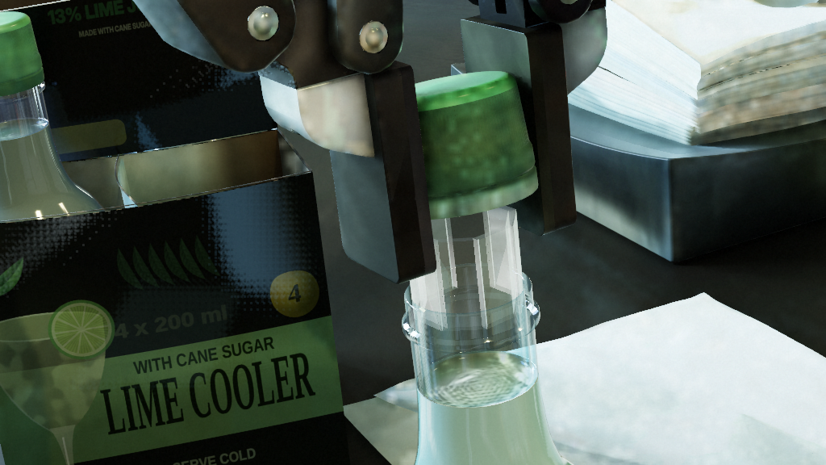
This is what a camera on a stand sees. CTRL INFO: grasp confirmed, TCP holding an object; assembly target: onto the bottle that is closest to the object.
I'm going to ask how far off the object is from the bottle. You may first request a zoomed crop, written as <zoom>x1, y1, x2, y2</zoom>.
<zoom>340, 80, 610, 350</zoom>
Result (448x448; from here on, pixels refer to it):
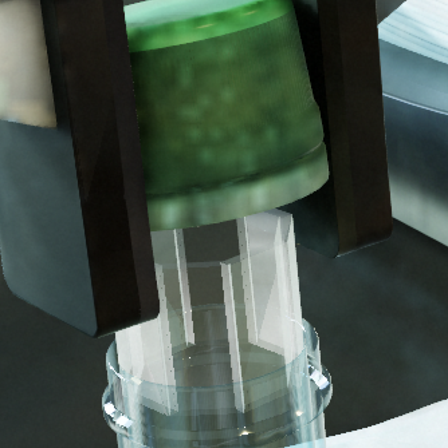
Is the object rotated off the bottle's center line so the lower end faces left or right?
right
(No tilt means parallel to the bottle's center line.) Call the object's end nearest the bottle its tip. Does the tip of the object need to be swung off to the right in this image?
No.
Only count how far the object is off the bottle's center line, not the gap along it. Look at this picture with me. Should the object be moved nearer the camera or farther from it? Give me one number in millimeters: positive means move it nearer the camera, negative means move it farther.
-1.0 mm
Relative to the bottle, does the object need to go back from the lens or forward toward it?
Back from the lens, 1.0 mm.
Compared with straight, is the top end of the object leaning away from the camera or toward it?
Away
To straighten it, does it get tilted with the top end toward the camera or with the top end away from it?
Top toward
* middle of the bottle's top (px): (199, 233)
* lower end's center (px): (210, 198)
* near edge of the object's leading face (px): (211, 225)
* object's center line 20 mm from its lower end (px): (174, 14)
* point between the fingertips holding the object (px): (203, 273)
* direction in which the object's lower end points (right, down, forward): [0.19, 0.96, 0.22]
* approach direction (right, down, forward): [0.11, 0.92, 0.37]
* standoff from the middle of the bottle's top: 4.1 mm
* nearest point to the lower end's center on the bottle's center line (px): (195, 196)
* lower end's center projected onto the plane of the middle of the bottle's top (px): (213, 235)
